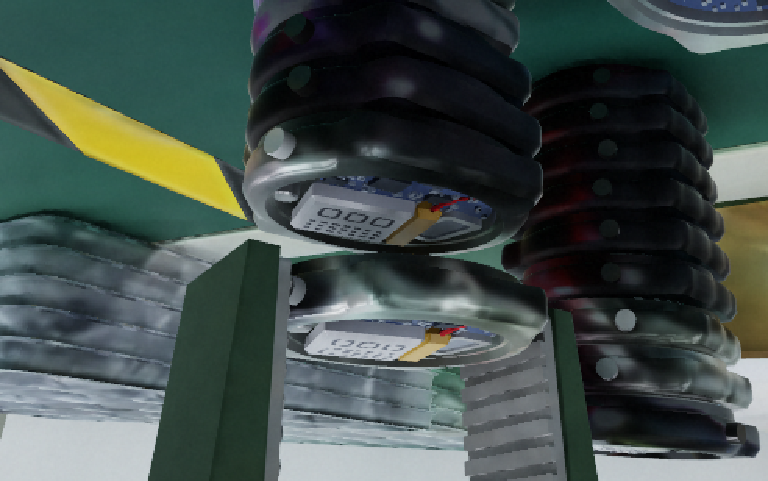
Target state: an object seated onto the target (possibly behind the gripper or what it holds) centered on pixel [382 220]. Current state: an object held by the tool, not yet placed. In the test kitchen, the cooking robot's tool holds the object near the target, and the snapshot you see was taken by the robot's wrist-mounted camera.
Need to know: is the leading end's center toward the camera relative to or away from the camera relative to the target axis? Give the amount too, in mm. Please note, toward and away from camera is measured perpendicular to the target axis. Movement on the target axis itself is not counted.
away, 10.9 mm
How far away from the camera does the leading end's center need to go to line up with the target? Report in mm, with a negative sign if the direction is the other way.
-10.9
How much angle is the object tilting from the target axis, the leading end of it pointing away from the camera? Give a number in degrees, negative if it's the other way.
2
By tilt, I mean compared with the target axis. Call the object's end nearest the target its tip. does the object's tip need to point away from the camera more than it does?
no
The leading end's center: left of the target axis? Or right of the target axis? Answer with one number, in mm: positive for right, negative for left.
3.6
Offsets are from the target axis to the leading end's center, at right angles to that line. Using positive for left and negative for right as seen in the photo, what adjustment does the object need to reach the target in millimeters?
+3.6 mm
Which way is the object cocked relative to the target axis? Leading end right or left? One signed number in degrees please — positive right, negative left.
-3
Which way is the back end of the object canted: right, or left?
It's canted right.
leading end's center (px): (398, 289)
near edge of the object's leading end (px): (403, 248)
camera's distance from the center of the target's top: 12.4 cm
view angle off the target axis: 72 deg
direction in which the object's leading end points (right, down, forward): [0.02, -0.91, 0.42]
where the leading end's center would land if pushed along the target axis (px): (402, 242)
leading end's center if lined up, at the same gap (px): (377, 271)
